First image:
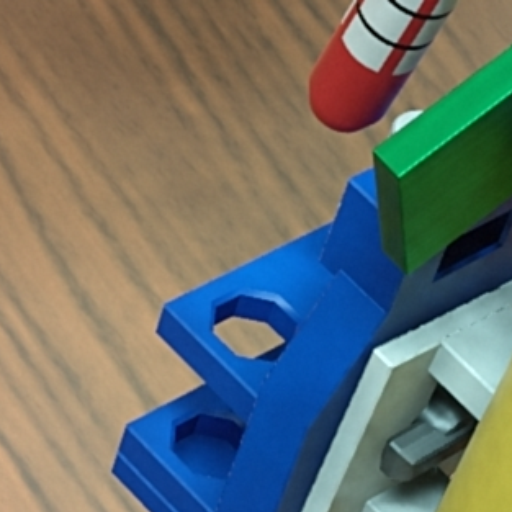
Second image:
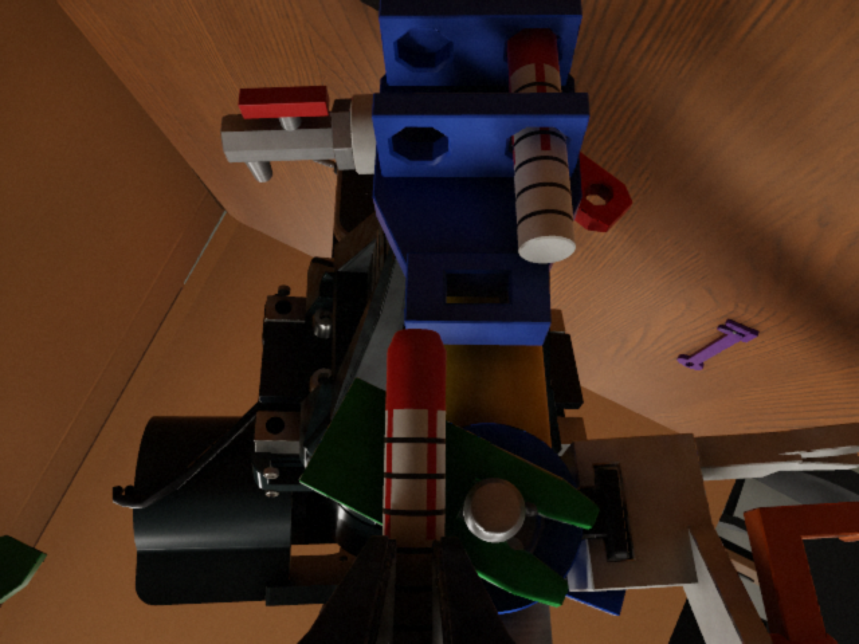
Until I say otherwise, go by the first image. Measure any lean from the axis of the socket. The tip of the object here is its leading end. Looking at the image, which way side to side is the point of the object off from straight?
Left

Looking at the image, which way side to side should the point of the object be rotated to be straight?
Right

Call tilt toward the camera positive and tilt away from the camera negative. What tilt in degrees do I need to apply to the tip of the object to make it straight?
+6°

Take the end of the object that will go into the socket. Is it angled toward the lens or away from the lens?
Away from the lens
